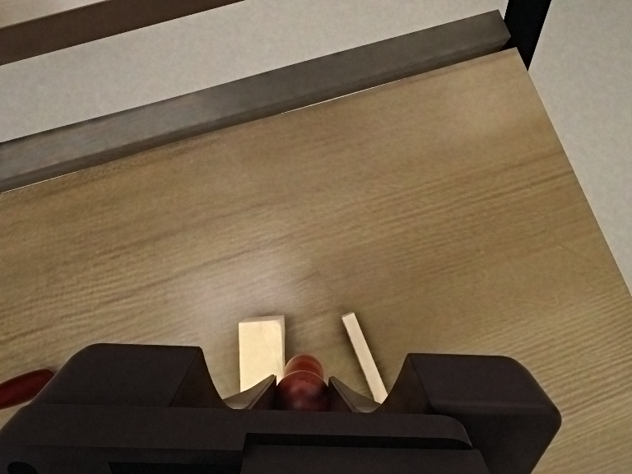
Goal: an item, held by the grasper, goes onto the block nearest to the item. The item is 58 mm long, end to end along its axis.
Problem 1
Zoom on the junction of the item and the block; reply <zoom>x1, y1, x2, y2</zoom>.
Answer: <zoom>150, 234, 390, 474</zoom>
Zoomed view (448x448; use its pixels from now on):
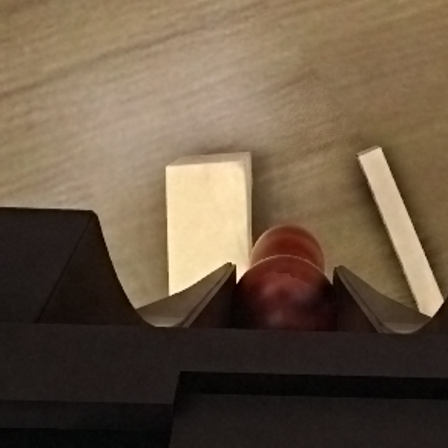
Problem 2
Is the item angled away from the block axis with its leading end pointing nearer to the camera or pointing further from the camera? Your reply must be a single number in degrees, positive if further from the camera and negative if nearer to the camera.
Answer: +1
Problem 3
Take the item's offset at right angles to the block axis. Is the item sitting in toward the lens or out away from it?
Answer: in
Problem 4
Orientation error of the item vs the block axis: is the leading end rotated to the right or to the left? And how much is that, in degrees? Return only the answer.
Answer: 1 deg right
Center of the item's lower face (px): [287, 261]
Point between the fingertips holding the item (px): [281, 277]
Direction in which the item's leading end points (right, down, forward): [-0.02, 0.16, 0.99]
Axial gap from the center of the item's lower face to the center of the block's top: 15.6 mm
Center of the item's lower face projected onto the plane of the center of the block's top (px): [288, 248]
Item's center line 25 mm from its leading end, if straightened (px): [287, 287]
